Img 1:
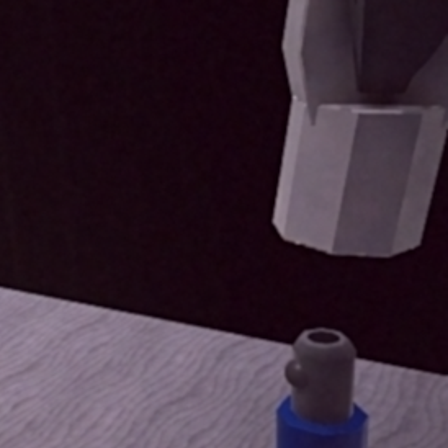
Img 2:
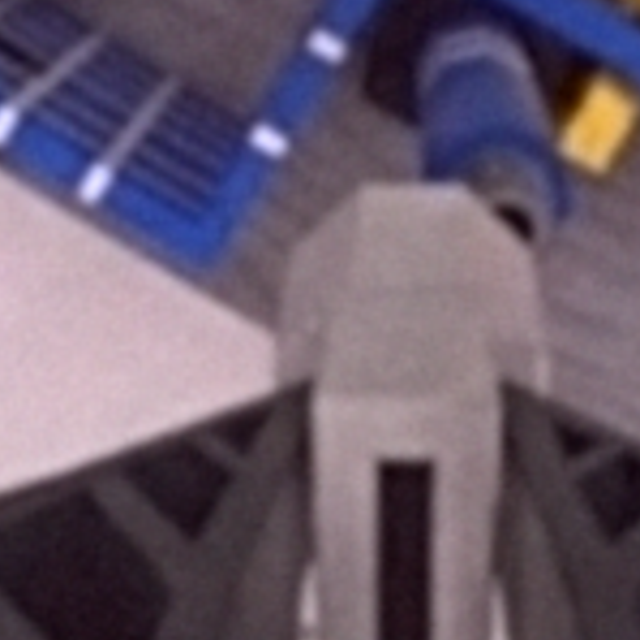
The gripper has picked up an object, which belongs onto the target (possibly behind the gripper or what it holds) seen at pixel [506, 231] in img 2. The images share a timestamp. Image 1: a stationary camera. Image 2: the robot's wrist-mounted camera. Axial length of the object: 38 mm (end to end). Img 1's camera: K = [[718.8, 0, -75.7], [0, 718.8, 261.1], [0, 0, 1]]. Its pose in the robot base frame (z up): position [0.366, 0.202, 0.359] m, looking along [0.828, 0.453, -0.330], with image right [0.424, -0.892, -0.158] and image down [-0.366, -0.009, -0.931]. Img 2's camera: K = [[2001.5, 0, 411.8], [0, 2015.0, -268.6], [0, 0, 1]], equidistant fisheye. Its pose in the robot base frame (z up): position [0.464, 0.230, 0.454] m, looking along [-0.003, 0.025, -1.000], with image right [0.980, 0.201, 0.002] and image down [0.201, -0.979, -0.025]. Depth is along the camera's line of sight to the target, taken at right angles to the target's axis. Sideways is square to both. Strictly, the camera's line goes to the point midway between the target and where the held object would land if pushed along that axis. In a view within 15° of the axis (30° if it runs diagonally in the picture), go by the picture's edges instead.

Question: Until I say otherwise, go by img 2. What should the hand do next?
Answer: Swing the object's rear end 7.7° toward the top of the picture, pivoting on its leading end. Shift the object 7.3 mm to the right. Then push it straight on.
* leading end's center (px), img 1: (342, 234)
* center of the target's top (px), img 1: (323, 337)
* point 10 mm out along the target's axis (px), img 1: (325, 276)
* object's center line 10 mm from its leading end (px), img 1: (356, 161)
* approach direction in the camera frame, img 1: [0.16, 0.93, 0.33]
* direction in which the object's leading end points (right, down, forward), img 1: [0.03, 0.93, 0.37]
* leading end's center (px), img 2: (411, 295)
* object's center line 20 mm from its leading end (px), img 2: (408, 425)
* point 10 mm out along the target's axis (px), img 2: (513, 262)
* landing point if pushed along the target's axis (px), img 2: (411, 233)
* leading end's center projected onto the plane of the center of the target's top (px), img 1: (337, 360)
